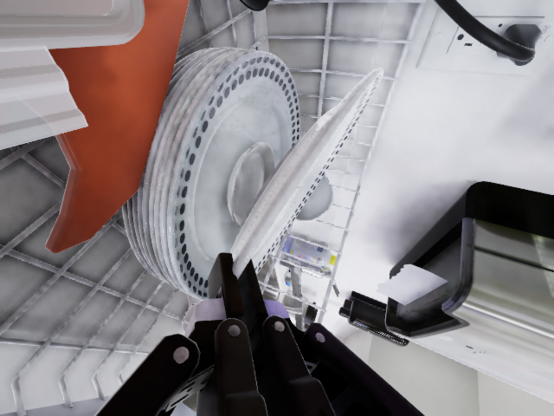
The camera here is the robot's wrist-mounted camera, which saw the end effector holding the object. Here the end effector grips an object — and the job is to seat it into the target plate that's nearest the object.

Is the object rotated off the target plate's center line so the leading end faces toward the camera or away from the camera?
toward
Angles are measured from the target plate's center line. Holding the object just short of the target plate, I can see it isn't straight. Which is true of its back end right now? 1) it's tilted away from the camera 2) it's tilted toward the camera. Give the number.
1
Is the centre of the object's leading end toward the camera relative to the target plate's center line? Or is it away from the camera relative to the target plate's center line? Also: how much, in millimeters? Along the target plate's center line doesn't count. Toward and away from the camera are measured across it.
Can't tell exactly from this view: probably between 32.0 mm toward and 19.0 mm toward. I'd look again from closer, or from another side.
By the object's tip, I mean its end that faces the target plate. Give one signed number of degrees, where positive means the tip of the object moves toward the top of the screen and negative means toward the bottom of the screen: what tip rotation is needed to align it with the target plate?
-16.8
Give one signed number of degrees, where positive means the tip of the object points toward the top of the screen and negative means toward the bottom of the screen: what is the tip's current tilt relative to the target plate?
16.8
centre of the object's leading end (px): [276, 193]
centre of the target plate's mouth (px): [260, 189]
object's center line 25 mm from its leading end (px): [296, 206]
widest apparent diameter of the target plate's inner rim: 245 px
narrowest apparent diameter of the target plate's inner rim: 108 px
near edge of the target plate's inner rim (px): [182, 166]
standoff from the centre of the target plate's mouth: 28.5 mm
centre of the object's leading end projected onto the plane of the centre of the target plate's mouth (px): [252, 186]
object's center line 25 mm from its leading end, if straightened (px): [298, 199]
